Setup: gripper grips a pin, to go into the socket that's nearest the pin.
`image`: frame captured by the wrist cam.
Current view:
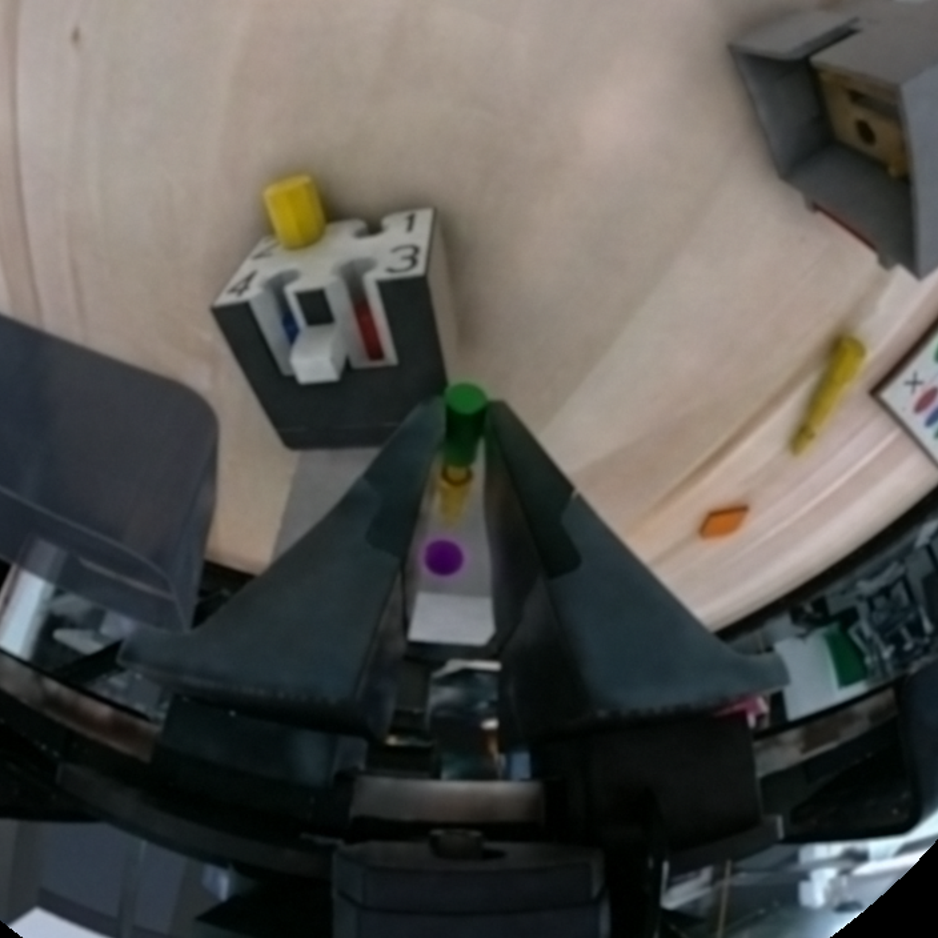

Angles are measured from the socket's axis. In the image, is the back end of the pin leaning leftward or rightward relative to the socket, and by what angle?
Leftward, 4°
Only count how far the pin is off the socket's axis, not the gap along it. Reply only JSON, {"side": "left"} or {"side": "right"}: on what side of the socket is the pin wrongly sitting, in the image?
{"side": "left"}
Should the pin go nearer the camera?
Yes
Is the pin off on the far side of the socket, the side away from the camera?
Yes
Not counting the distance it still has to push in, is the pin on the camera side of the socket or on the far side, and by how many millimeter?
On the far side, 2 mm.
